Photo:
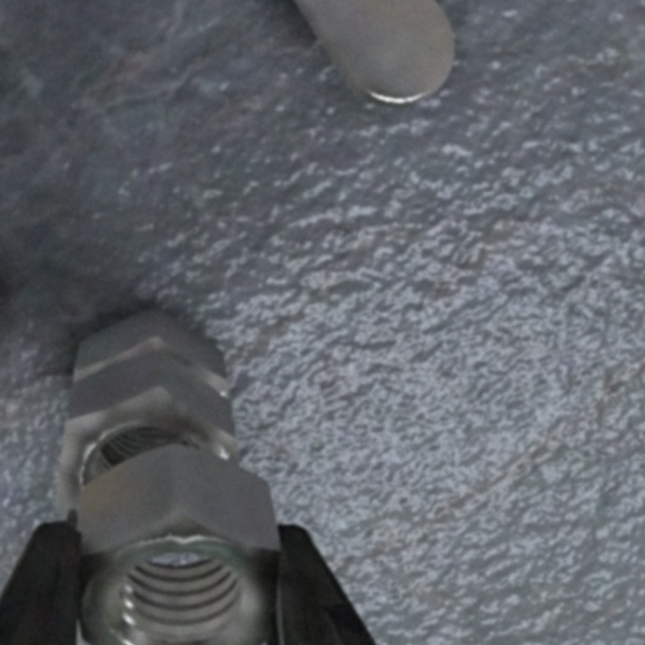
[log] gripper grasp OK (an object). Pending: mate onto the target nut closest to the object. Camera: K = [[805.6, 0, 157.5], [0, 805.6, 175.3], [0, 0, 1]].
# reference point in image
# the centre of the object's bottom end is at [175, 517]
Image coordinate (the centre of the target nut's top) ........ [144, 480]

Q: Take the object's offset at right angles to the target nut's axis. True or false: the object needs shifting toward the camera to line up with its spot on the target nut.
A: True

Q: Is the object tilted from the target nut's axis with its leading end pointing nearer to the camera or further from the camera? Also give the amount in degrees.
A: Nearer, 10.4°

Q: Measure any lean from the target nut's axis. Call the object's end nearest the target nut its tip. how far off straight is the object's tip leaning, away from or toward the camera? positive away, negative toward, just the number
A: -10.4°

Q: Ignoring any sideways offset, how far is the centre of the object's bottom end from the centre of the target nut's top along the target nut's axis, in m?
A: 0.005 m

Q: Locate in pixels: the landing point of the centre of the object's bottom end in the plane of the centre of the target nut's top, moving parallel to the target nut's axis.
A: [174, 491]

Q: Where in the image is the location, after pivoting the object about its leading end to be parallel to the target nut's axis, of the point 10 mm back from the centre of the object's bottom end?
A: [178, 572]
